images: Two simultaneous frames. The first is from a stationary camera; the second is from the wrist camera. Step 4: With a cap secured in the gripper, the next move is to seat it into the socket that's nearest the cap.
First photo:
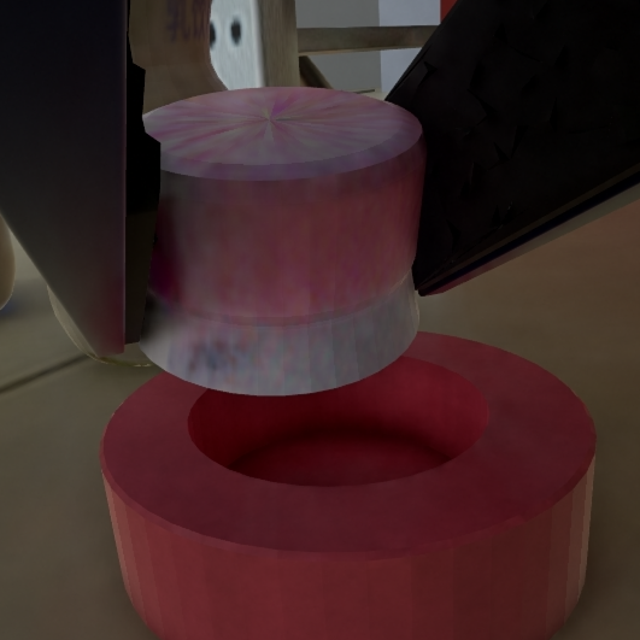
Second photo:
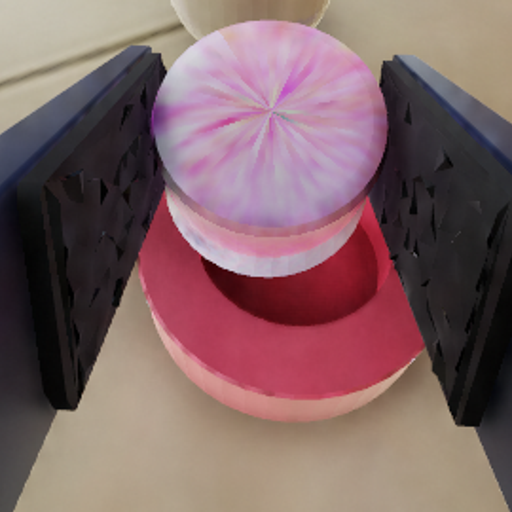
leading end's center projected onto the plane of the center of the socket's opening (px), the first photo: (282, 408)

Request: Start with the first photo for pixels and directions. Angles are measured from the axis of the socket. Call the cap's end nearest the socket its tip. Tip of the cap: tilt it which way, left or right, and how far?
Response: 4.2° to the right

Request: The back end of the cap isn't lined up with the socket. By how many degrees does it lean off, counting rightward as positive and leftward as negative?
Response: +4.2°
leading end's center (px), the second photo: (266, 174)
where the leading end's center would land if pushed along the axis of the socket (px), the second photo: (263, 216)
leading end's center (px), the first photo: (273, 306)
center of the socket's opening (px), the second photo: (294, 228)

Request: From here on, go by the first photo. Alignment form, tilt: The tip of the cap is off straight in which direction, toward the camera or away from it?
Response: The tip is off straight by 13.7° away from the camera.
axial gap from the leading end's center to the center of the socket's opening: 15.4 mm
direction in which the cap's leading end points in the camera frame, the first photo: [0.05, 0.83, 0.55]
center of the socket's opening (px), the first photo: (332, 405)
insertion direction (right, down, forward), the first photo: [0.11, 0.94, 0.33]
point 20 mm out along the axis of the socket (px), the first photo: (324, 269)

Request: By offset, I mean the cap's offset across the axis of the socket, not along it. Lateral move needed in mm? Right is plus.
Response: 7.2 mm

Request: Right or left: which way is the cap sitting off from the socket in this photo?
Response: left
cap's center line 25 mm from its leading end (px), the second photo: (271, 111)
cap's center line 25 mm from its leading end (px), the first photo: (270, 122)
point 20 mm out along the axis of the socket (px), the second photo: (304, 172)

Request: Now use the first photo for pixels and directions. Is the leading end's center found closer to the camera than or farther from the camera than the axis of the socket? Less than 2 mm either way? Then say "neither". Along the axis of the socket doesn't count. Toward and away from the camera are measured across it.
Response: neither

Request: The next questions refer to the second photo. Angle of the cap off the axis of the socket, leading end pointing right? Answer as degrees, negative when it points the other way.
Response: -1.3

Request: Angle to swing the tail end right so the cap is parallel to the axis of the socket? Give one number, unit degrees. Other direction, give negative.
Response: -1.3

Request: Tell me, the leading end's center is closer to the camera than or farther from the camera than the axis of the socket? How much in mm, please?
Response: farther, 1.9 mm

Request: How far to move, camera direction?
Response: 1.9 mm toward the camera.
